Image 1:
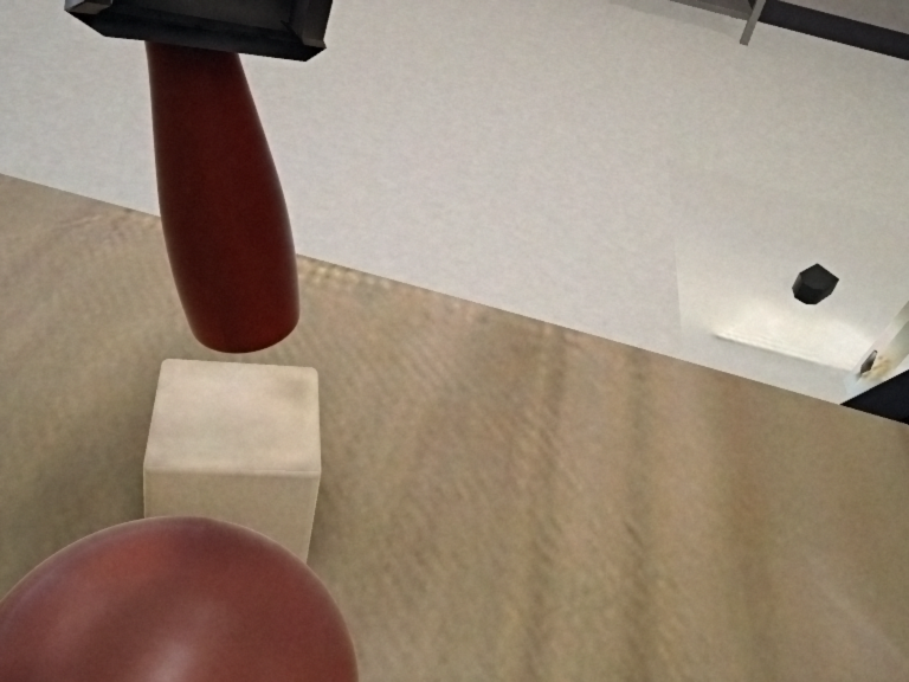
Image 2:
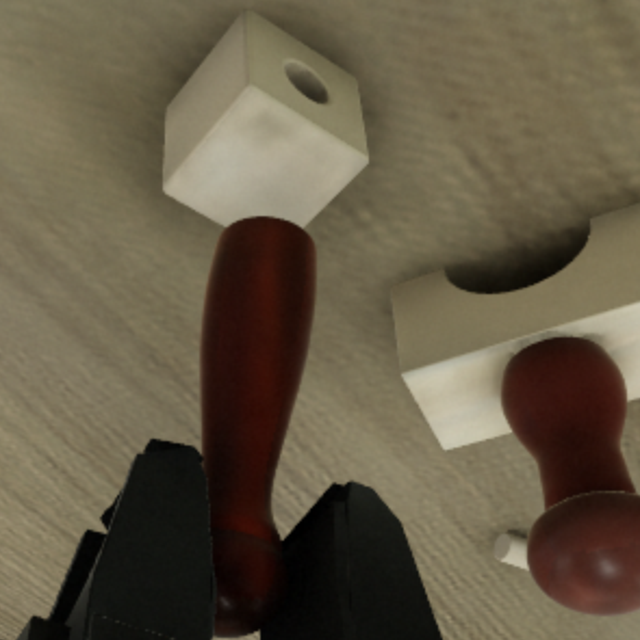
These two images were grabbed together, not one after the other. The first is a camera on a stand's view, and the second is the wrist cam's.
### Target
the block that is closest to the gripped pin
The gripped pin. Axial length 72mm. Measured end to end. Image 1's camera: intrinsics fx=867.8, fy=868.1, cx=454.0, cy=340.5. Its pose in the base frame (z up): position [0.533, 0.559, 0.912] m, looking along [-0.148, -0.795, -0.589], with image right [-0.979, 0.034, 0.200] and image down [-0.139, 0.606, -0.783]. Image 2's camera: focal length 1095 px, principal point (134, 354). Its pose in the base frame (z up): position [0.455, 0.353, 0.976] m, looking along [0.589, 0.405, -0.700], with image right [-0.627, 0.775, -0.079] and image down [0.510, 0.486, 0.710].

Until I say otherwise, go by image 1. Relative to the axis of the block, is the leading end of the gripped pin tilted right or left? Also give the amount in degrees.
Right, 12°
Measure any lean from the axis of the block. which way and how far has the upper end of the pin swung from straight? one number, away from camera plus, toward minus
-2°
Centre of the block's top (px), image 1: (238, 410)
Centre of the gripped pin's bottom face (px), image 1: (246, 320)
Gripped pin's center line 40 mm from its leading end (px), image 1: (200, 91)
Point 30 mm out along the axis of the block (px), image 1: (248, 271)
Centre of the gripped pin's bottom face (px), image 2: (266, 247)
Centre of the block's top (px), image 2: (263, 178)
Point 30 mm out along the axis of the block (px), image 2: (264, 282)
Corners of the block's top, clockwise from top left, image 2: (249, 86), (372, 163), (276, 259), (159, 193)
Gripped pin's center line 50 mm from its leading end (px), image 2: (234, 496)
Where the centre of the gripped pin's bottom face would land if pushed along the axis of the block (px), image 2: (266, 178)
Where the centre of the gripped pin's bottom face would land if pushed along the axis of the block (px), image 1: (239, 411)
